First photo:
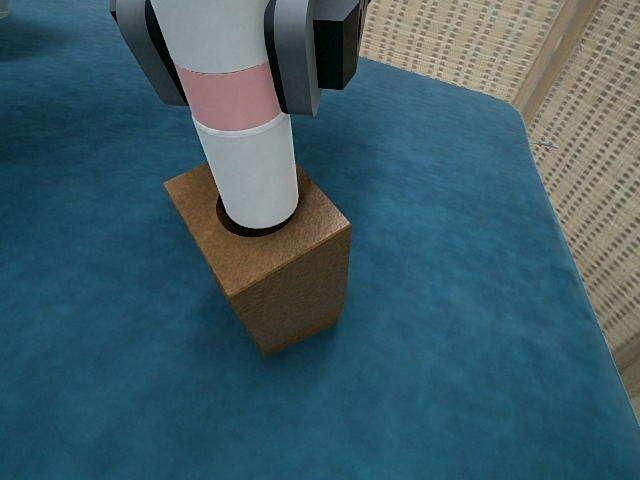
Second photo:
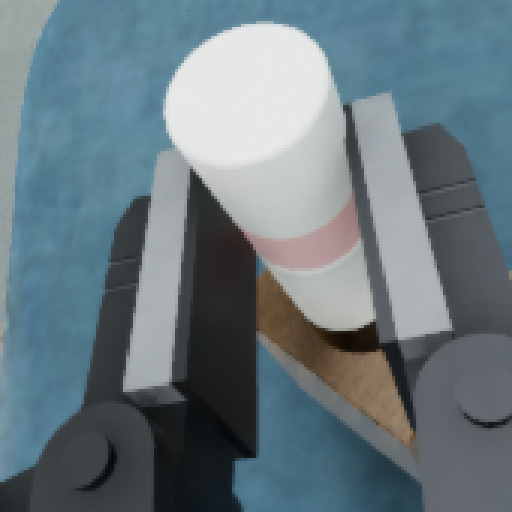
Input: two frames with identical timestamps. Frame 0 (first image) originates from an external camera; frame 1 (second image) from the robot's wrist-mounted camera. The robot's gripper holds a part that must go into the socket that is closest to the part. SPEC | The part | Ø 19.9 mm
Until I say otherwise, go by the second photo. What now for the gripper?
Swing the part's rear end 5 degrees further from the camera, pivoting on its leading end. Move the part 2.1 mm to the right and 2.5 mm nearer to the camera. Then push it straight in.
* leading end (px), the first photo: [262, 201]
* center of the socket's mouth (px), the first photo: [257, 202]
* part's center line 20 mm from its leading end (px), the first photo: [248, 142]
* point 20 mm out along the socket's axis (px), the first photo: [241, 150]
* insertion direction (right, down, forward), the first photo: [0.03, 0.52, 0.85]
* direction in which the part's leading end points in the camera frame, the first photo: [0.02, 0.59, 0.81]
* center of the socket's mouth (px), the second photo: [362, 296]
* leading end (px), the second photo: [344, 283]
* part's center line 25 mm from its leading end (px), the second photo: [315, 226]
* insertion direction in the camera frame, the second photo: [0.26, 0.49, 0.83]
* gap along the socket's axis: 3.3 mm
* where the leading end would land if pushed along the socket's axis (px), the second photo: [348, 290]
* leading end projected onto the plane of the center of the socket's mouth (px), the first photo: [264, 209]
